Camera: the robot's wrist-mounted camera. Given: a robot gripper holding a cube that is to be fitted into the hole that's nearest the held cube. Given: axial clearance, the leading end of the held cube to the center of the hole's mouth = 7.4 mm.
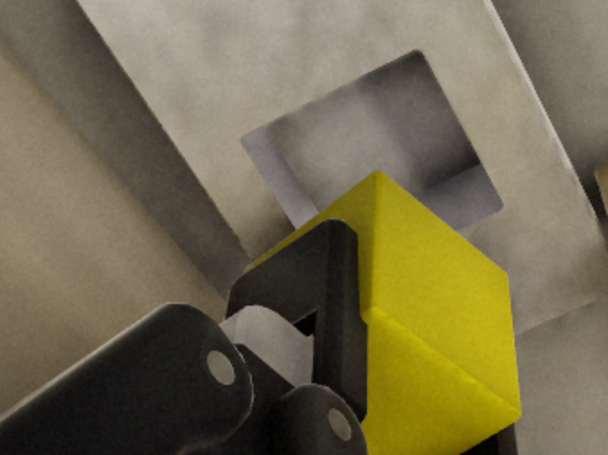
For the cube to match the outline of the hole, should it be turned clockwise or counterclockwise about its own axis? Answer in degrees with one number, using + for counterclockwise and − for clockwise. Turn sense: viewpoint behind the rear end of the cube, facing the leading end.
-17
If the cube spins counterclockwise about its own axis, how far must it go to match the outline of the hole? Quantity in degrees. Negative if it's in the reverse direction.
-17
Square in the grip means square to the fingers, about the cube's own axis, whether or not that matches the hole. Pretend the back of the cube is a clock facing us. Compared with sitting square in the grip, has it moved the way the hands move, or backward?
It has moved backward, 5°.
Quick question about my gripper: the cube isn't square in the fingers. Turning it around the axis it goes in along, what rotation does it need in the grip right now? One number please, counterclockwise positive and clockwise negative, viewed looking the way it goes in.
-5°
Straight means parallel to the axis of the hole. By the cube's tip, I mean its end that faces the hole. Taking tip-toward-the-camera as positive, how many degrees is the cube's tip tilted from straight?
11 degrees
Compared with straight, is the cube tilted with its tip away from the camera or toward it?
It's tilted with its tip toward the camera.
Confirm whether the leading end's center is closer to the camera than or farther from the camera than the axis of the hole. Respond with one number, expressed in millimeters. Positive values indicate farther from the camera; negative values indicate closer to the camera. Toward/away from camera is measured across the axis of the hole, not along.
13
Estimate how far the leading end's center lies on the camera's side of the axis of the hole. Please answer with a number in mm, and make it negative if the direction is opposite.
-13
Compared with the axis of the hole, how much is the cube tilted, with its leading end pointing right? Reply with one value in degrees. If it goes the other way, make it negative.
5
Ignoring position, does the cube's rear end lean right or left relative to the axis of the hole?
left
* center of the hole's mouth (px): [374, 173]
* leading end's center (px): [376, 270]
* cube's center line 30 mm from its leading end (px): [372, 417]
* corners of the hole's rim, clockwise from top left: [237, 138], [419, 46], [505, 207], [334, 288]
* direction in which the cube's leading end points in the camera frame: [-0.01, -0.64, 0.77]
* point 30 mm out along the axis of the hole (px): [385, 273]
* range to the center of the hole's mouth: 19.0 cm
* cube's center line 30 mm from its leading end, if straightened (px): [387, 385]
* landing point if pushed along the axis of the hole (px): [374, 247]
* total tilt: 12 deg
